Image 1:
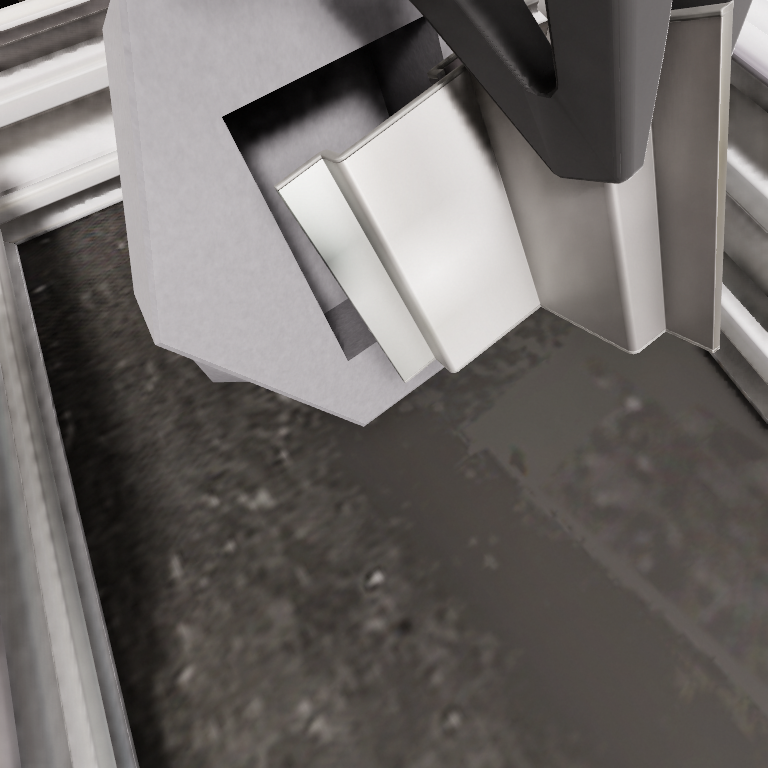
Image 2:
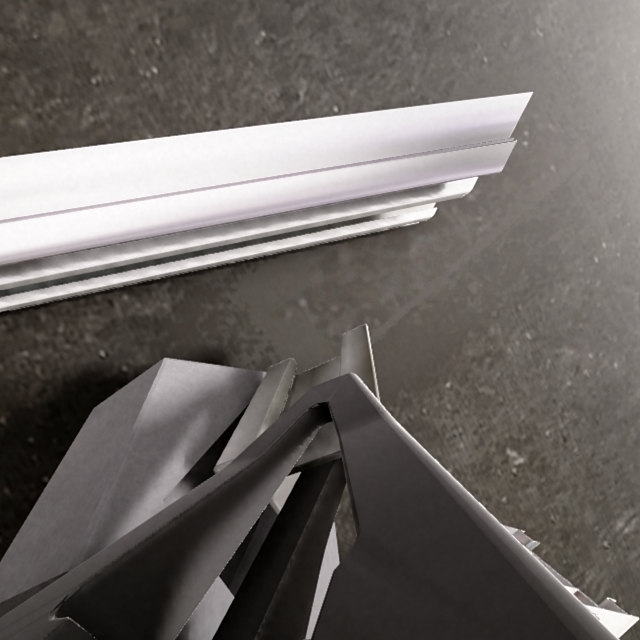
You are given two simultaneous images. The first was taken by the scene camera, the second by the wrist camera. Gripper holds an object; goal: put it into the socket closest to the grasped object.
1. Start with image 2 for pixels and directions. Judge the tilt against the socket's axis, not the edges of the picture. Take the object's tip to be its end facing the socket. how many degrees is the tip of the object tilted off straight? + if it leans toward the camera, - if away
+5°
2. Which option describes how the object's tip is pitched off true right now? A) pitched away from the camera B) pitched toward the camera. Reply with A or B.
B
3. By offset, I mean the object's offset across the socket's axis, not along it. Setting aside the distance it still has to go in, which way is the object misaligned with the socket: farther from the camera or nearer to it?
Farther
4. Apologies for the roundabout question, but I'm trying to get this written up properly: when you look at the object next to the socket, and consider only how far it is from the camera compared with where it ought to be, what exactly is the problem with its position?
It's too far from the camera
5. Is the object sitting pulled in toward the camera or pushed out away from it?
Pushed out away from the camera, 5.6 mm.
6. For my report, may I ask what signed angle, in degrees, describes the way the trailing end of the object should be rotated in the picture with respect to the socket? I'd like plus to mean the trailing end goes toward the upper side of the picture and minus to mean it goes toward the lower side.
+5°
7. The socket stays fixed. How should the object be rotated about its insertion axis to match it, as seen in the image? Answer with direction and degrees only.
clockwise 8 degrees
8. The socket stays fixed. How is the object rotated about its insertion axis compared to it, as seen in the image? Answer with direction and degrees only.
counterclockwise 8 degrees
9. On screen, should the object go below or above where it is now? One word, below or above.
below
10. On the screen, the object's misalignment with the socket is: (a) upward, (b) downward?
(a) upward
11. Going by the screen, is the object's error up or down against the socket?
The error is up on the screen.
